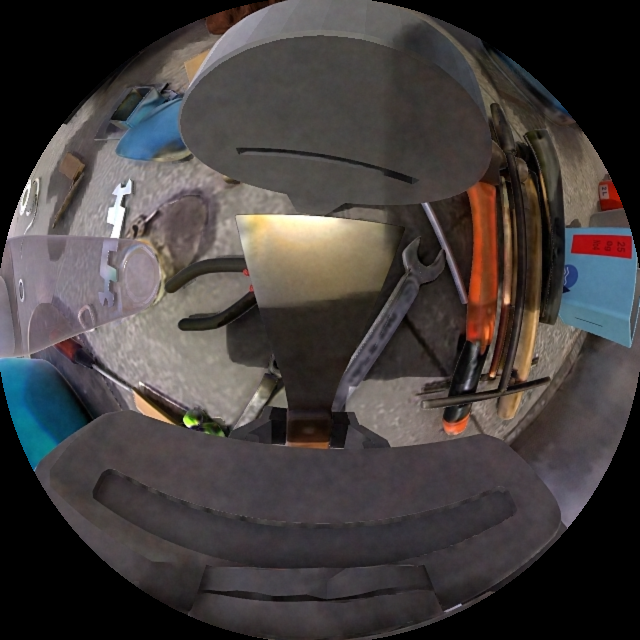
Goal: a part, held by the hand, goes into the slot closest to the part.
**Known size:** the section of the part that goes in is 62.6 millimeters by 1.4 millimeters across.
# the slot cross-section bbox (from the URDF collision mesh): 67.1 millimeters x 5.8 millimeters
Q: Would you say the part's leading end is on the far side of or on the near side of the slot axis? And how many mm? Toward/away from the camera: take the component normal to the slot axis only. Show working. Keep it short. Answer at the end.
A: Leading end at (323, 215), slot at (331, 159)
Gap along the axis ≈ 21.1 mm
Pushed straight in, it lands at (331, 163)
Its miss has a component of 4.5 px to the far side
Scale that way ≈ 1.21 px/mm
Offset = 4.5 / 1.21 = 3.7 mm
So: Far side, 3.7 mm
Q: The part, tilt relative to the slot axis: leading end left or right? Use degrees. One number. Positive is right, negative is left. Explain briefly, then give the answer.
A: Leading end at (323, 215)
50 mm back along its center line: (315, 340)
If it were straight, that would be at (306, 351)
The difference has a component of 7.5 px right
At about 2.52 px/mm, that's 7.5 / 2.52 = 3.0 mm
Its tail end leans asin(3.0 / 50) = 3° that way, so its leading end points left
So: -3
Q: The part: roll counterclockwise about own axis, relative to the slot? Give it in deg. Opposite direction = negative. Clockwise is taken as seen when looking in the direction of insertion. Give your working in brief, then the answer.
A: Across its leading end, its midline runs from (235, 214) to (404, 226)
Matched to the slot, that would run from (236, 214) to (404, 226)
So it's rolled about 0°
So: 0
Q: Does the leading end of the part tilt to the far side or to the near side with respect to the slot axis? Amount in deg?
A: Near side, 13°
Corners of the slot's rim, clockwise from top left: (235, 147), (420, 180), (412, 184), (238, 154)
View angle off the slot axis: 61°
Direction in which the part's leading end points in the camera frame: [0.07, -0.90, -0.43]
